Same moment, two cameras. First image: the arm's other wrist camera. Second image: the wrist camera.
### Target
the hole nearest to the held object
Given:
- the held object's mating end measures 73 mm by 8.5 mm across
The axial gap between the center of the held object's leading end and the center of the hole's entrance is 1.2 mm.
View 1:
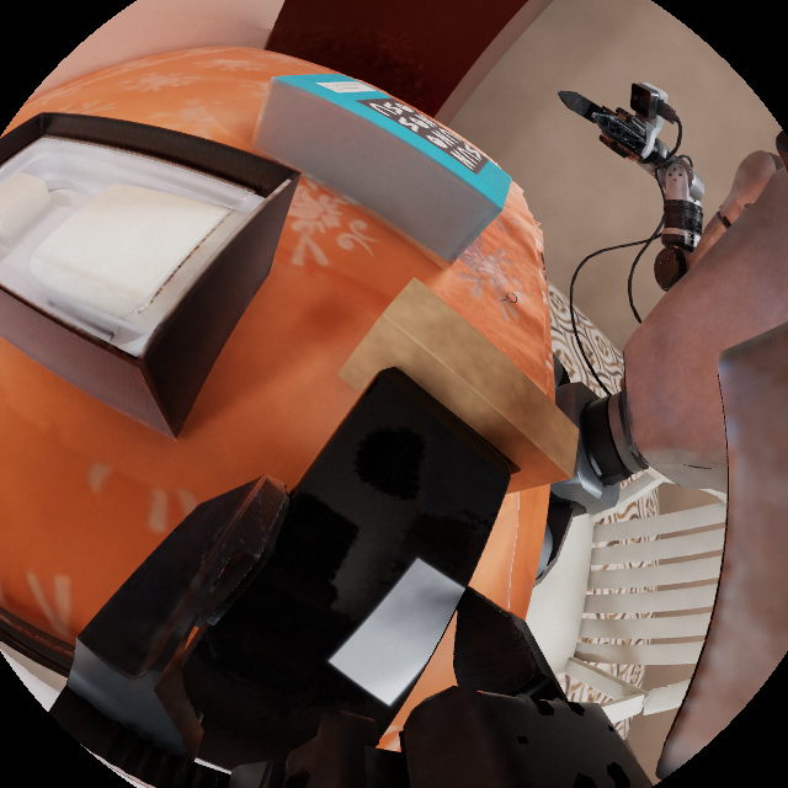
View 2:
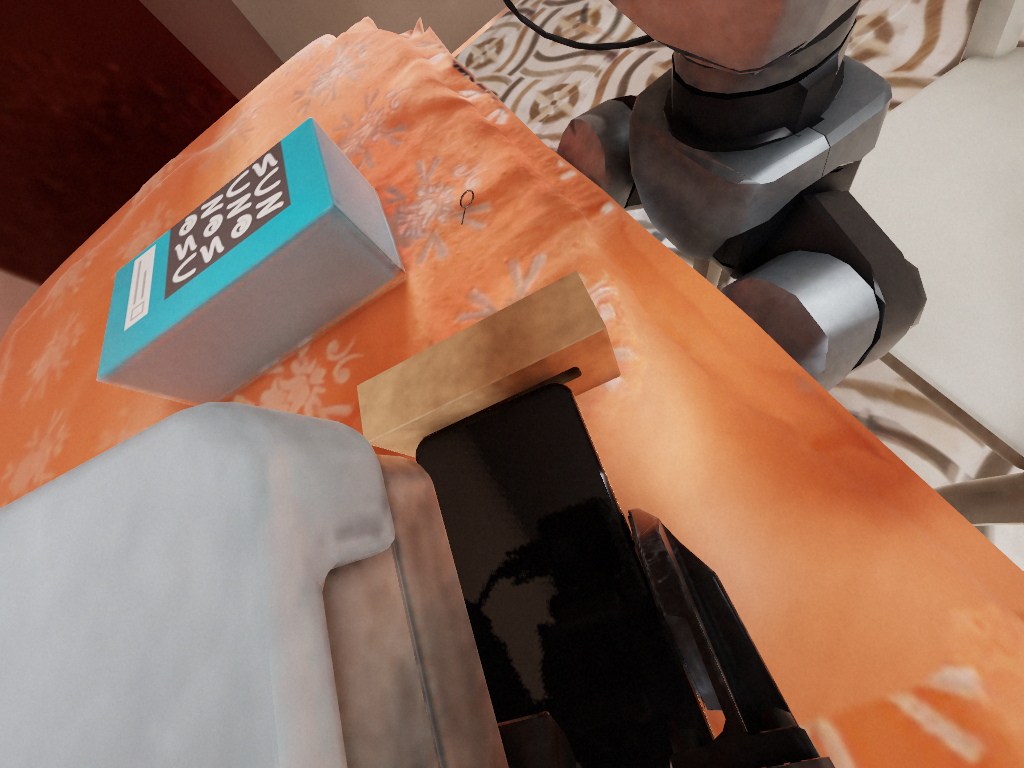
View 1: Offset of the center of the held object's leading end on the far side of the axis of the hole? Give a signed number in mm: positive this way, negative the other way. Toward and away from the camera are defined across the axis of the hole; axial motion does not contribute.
-5.3
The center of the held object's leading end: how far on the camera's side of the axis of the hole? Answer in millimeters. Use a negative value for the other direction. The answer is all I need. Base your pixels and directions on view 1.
5.3
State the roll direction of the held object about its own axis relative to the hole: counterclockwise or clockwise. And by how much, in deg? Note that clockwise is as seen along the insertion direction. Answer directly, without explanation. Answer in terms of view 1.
clockwise, 1.2 degrees
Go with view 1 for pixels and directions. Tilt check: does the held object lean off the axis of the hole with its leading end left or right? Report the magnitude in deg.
right, 2.3 degrees
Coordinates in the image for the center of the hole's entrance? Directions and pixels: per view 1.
(456, 426)
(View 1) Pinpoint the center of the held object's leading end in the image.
(453, 419)
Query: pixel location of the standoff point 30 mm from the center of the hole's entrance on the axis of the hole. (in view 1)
(430, 486)
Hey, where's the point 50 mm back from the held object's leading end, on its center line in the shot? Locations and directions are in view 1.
(396, 528)
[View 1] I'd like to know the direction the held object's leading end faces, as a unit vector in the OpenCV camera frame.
[0.47, -0.70, 0.54]
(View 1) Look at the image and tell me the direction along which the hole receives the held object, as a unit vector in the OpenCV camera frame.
[0.43, -0.70, 0.58]
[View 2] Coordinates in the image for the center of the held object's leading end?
(488, 412)
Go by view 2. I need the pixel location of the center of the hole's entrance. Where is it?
(499, 407)
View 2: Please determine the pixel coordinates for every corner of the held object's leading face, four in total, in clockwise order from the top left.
(417, 438), (557, 378), (561, 384), (427, 442)
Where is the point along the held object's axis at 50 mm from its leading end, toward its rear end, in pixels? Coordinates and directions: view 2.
(524, 532)
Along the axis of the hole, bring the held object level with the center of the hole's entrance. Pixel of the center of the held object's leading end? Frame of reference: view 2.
(487, 409)
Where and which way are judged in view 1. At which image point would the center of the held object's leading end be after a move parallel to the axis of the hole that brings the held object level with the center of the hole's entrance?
(454, 417)
